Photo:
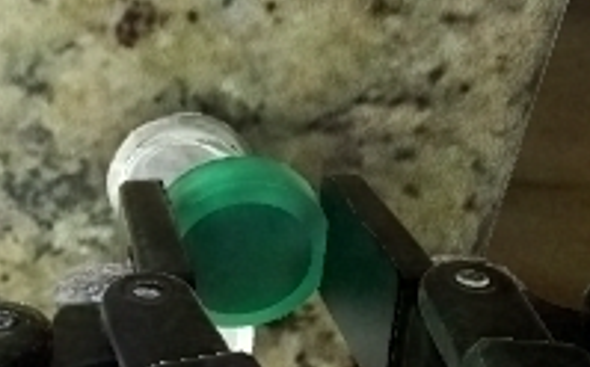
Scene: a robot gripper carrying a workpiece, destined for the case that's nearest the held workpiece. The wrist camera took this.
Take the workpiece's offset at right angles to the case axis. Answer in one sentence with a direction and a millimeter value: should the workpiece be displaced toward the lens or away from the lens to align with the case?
It should be displaced 6.4 mm away from the lens.
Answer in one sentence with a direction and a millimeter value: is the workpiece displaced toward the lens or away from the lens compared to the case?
It is displaced 6.4 mm toward the lens.
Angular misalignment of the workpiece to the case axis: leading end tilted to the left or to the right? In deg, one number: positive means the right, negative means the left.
-3
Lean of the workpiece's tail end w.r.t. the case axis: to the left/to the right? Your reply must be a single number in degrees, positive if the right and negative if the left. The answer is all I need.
3
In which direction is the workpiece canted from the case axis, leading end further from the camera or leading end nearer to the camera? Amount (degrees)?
Nearer, 8 degrees
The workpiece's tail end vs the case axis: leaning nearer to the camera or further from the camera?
Further
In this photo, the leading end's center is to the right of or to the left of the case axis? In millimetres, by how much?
Right, 7.8 mm
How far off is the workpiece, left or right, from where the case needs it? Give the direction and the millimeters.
7.8 mm right
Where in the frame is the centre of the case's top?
[186, 197]
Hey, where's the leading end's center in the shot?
[233, 229]
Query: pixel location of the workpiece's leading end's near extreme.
[222, 156]
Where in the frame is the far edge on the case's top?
[196, 254]
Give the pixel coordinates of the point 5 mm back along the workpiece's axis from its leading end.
[238, 246]
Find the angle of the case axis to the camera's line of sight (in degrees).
26 degrees
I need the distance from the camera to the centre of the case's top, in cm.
20.8 cm
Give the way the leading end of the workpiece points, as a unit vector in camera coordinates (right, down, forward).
[-0.06, -0.50, 0.86]
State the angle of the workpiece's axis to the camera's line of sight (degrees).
37 degrees
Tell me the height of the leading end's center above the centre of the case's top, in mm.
28.3 mm
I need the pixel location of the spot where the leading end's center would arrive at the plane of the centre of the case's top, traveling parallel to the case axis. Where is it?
[218, 163]
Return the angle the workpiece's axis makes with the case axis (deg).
9 degrees
